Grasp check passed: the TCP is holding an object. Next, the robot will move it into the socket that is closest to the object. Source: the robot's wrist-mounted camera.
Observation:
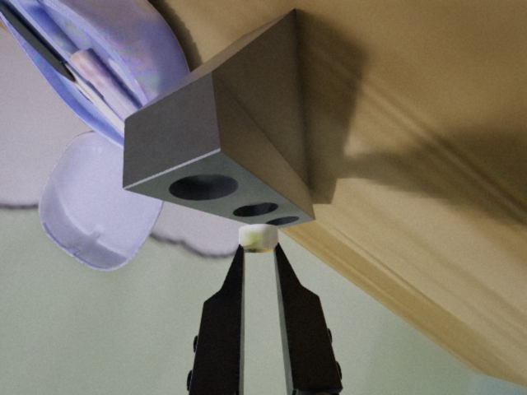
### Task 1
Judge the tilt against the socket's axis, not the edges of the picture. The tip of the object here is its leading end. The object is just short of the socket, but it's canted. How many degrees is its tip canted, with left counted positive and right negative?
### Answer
-7°

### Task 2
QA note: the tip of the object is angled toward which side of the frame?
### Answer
Right

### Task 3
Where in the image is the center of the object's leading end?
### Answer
(258, 228)

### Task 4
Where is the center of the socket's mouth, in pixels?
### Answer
(255, 210)

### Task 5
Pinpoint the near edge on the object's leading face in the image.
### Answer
(257, 224)

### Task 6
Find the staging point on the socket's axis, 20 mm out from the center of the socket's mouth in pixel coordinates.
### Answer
(261, 249)

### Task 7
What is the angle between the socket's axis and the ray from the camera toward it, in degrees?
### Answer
74 deg

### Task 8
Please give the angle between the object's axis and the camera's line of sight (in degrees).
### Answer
77 deg

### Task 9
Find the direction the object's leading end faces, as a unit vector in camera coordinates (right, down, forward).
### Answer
[-0.04, -0.94, 0.35]

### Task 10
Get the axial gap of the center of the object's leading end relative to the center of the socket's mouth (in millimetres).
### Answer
9.6 mm

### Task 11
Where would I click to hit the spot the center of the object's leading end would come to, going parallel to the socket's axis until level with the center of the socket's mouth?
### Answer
(255, 210)

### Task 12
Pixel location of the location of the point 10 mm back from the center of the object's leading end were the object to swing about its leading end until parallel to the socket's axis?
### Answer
(261, 248)

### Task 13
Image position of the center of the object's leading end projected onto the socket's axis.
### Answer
(258, 228)
